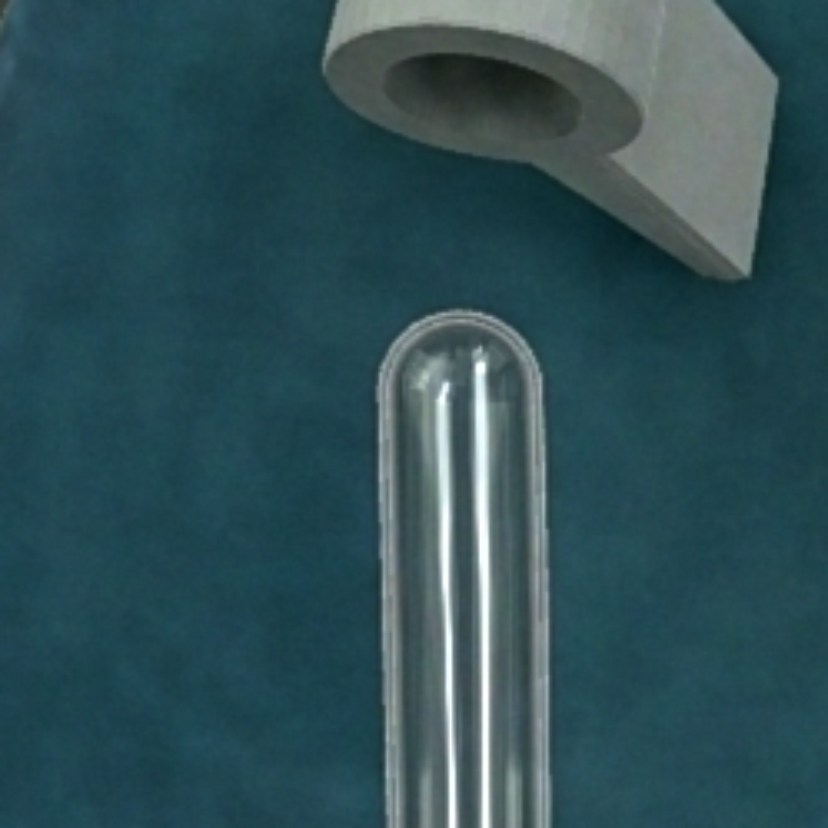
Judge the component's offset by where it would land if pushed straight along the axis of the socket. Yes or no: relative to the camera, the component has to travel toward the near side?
Yes
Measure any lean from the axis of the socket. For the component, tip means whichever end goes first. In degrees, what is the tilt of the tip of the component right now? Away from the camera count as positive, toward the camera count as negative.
+2°
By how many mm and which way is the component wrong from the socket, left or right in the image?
2.2 mm right
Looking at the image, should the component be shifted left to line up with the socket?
Yes
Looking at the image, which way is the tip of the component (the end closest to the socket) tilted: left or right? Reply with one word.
left
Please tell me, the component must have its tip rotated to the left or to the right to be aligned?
To the right.
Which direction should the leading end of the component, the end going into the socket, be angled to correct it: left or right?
right
